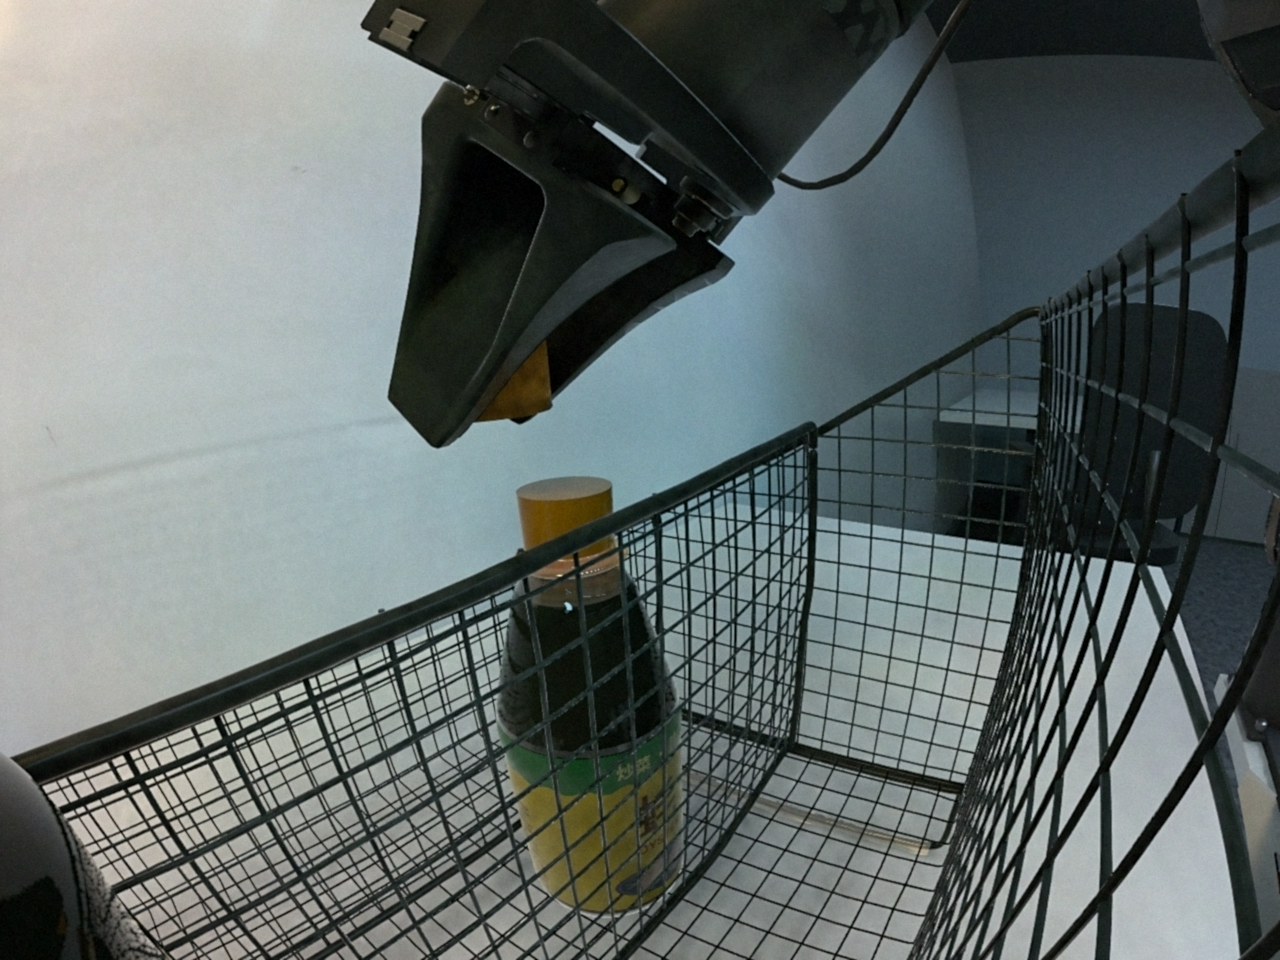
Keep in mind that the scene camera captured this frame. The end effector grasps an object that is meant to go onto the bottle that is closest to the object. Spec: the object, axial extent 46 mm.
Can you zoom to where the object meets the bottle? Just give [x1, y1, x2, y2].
[310, 260, 700, 650]
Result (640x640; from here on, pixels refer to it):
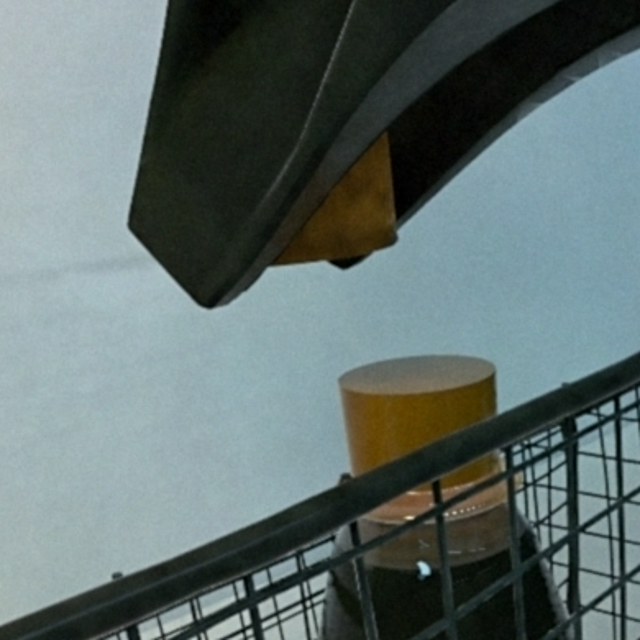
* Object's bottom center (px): x=302, y=252
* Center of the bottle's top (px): x=416, y=372
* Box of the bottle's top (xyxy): [337, 354, 495, 394]
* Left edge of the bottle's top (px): x=336, y=381
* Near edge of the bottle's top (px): x=423, y=392
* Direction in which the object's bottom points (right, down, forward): [0.06, 0.97, 0.25]
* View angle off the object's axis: 84 deg
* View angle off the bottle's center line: 77 deg
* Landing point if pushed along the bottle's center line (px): x=315, y=377
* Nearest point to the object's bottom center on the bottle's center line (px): x=406, y=245
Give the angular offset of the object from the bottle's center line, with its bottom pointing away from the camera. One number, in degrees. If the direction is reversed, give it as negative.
+1
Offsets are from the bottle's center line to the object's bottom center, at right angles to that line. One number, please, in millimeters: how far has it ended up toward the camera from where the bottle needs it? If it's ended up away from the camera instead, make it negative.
-4.2 mm
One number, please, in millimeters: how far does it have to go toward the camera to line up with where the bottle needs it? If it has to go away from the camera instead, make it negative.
+4.2 mm
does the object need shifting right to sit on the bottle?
yes
